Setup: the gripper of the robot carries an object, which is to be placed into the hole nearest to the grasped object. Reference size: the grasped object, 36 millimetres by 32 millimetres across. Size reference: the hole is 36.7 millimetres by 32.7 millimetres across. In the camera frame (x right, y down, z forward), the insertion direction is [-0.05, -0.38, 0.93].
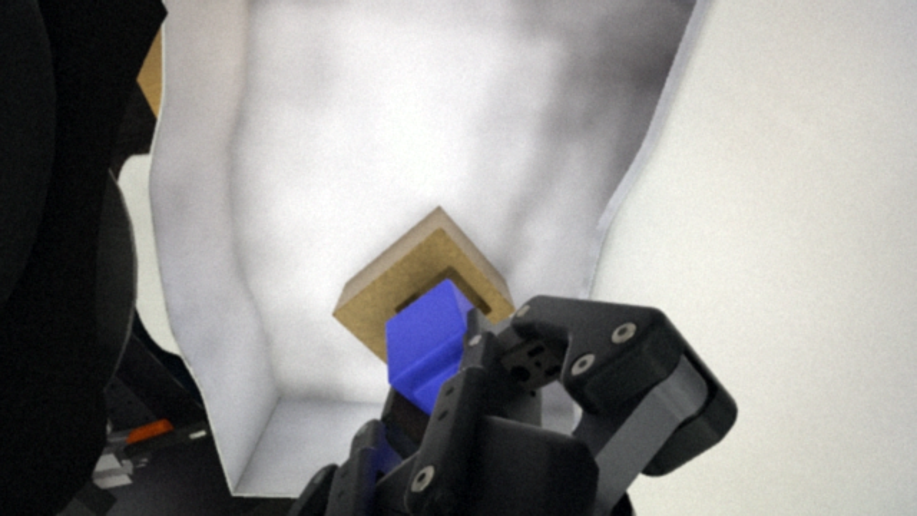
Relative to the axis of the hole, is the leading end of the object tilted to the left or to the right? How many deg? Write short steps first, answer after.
Leading end at (436, 321)
30 mm back along its center line: (446, 364)
If it were straight, that would be at (436, 360)
The difference has a component of 9.4 px to the right
At about 2.52 px/mm, that's 9.4 / 2.52 = 3.7 mm
Its rear end leans asin(3.7 / 30) = 7° that way, so its leading end points to the left
Answer: left, 7°
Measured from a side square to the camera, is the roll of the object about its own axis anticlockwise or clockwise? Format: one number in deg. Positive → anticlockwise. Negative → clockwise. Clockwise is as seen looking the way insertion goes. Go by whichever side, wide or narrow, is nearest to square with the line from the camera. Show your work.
Across its leading end, its midline runs from (405, 343) to (468, 299)
Square to the camera, that would run from (398, 330) to (474, 312)
So it's rolled about 27° anticlockwise
Answer: 27
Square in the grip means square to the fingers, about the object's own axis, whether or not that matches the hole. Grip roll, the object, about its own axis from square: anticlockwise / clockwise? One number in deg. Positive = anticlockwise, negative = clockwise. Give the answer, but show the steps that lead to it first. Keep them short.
Across its leading end, its midline runs from (405, 343) to (468, 299)
Square in the fingers, that would run from (407, 344) to (466, 297)
So it's rolled about 4° clockwise
Answer: -4
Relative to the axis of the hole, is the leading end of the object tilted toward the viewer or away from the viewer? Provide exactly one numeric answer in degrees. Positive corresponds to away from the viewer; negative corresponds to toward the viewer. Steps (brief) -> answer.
Leading end at (436, 321)
30 mm back along its center line: (446, 364)
If it were straight, that would be at (436, 360)
The difference has a component of 5.7 px away from the viewer
At about 2.12 px/mm, that's 5.7 / 2.12 = 2.7 mm
Its rear end leans asin(2.7 / 30) = 5° that way, so its leading end points toward the viewer
Answer: -5
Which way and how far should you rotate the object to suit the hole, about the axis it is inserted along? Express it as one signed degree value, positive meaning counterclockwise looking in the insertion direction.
+4°
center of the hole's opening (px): (443, 310)
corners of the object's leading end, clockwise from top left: (383, 322), (447, 275), (487, 320), (426, 362)
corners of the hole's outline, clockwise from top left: (392, 309), (450, 264), (493, 310), (436, 352)
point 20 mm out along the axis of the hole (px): (444, 331)
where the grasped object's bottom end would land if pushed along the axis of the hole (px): (436, 305)
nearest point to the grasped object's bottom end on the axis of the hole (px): (444, 326)
